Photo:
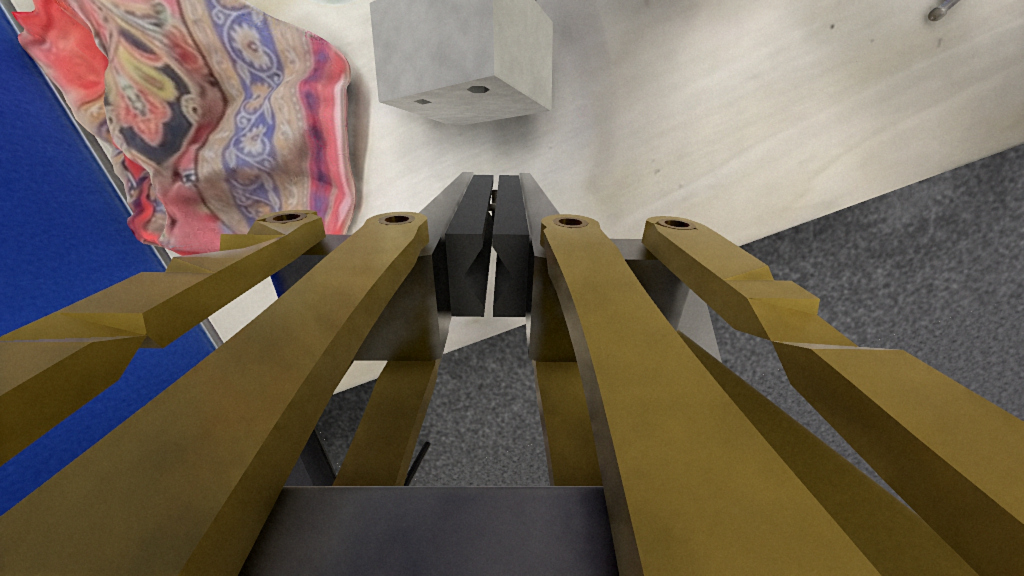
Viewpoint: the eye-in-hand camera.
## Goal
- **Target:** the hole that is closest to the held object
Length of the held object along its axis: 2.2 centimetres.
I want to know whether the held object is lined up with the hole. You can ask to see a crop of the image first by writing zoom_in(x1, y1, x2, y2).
zoom_in(410, 50, 580, 220)
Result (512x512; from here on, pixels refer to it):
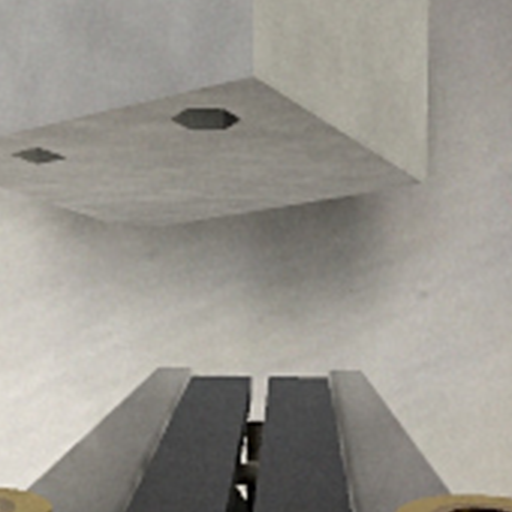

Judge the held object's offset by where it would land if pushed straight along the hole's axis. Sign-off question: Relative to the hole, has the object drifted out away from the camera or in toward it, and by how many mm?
Out away from the camera, 2 mm

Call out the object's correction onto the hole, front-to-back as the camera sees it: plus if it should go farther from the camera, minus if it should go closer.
-2 mm

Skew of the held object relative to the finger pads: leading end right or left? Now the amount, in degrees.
1° left

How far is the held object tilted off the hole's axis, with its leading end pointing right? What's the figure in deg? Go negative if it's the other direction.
1
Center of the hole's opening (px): (206, 119)
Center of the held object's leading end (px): (258, 421)
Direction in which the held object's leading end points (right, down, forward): [0.00, -0.98, -0.19]
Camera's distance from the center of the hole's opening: 14.1 cm
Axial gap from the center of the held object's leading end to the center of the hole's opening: 35 mm
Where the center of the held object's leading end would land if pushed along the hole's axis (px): (251, 125)
